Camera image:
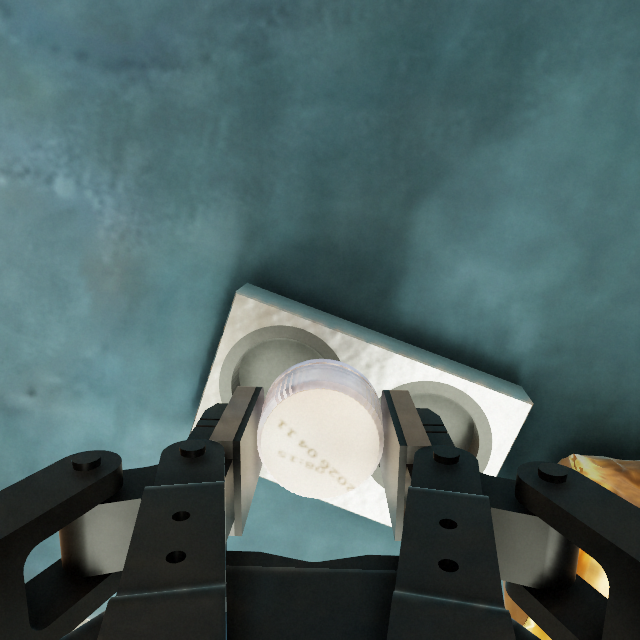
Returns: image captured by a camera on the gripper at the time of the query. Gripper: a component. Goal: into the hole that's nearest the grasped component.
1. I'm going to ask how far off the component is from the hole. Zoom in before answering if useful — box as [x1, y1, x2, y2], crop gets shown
[180, 210, 480, 510]
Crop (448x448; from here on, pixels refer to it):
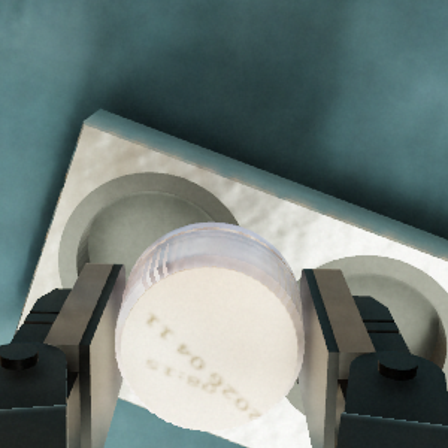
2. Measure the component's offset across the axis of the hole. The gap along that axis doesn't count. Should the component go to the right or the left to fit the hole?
It should go to the left.
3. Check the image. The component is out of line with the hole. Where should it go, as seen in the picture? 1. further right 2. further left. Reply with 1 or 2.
2
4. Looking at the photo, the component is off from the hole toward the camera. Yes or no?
Yes
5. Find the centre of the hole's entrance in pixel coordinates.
(153,267)
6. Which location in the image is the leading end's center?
(212,306)
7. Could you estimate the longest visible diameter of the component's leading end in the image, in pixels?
177
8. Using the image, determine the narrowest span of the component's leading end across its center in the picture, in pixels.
165
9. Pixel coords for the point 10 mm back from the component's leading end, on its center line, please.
(211,329)
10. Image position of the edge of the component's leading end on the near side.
(242,226)
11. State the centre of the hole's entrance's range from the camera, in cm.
17.9 cm
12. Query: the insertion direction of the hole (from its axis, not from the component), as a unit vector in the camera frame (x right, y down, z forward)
[0.11, -0.23, 0.97]
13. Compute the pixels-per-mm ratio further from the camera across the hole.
4.3
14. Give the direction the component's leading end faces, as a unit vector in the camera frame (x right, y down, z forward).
[0.02, -0.22, 0.98]
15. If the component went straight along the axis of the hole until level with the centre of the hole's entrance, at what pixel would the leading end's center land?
(222,264)
